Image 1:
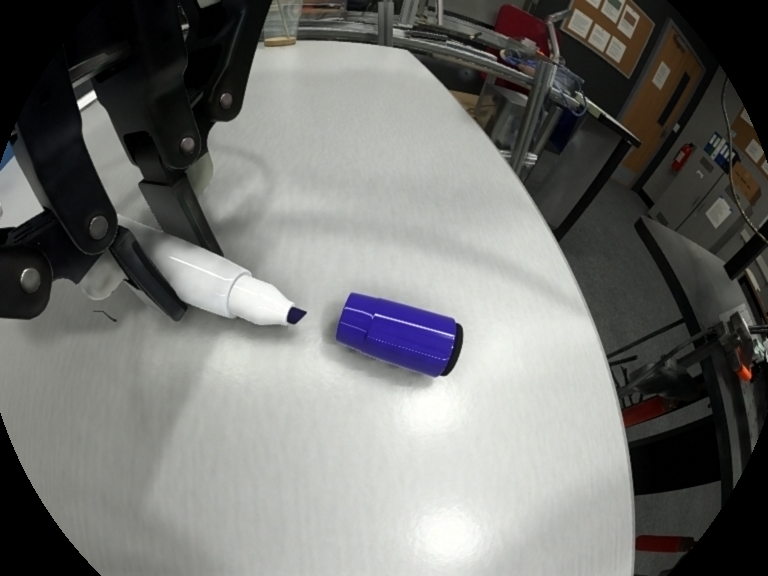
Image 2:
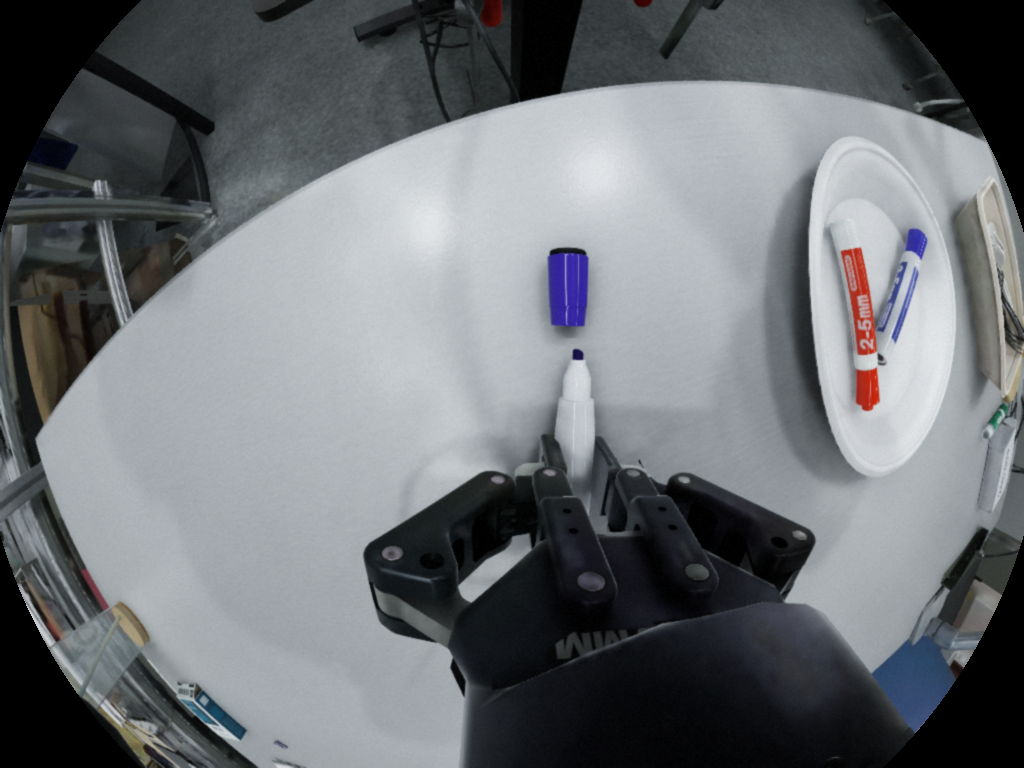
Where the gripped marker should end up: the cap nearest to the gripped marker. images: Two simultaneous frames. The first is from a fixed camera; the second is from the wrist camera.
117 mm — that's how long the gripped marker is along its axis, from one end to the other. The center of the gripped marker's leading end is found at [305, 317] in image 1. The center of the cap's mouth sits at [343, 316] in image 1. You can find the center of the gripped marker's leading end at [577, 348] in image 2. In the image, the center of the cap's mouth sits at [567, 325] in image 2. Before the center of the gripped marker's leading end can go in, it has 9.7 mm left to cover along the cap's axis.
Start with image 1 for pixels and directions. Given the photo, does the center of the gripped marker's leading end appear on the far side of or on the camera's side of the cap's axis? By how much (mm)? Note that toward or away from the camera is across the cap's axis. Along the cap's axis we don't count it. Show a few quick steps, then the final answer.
Image 1: leading end at [305, 317], cap at [343, 316]
Image 2: leading end at [577, 348], cap at [567, 325]
Let g be the gap along the axis, d the offset away from image 1's camera, and s the offset downward in image 1
s ≈ 3.5 mm
In image 1 it looks 9.9 mm out along the axis: 0.99 g - 0.11 d = 9.9
In image 2 it looks 4.3 mm across the axis (right is positive): -0.57 d + 0.82 s = 4.3
Solving: g = 9.7 mm, d = -2.5 mm
Answer: Camera's side, 2.5 mm
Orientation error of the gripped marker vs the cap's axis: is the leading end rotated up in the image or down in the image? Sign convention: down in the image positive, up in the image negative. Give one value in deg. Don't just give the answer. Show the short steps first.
Leading end at [305, 317]
50 mm back along its center line: [175, 264]
If it were straight, that would be at [175, 265]
The difference has a component of 1.7 px up in the image
At about 3.01 px/mm, that's 1.7 / 3.01 = 0.6 mm
Its rear end leans asin(0.6 / 50) = 1° that way, so its leading end points down in the image
Answer: 1
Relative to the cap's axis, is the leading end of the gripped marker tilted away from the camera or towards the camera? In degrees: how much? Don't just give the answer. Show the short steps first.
Leading end at [305, 317]
50 mm back along its center line: [175, 264]
If it were straight, that would be at [175, 265]
The difference has a component of 0.5 px towards the camera
At about 1.85 px/mm, that's 0.5 / 1.85 = 0.3 mm
Its rear end leans asin(0.3 / 50) = 0° that way
Answer: 0°
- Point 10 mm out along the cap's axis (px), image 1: [310, 305]
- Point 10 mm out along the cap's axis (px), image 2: [567, 349]
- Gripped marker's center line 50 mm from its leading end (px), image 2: [572, 460]
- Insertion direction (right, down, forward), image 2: [0.01, -0.99, -0.14]
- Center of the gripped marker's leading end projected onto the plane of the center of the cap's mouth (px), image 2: [577, 326]
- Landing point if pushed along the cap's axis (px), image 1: [338, 328]
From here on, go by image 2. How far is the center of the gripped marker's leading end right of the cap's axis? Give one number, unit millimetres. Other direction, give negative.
4.3
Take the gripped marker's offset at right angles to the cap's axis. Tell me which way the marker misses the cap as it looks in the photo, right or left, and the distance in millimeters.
Right, 4.3 millimeters
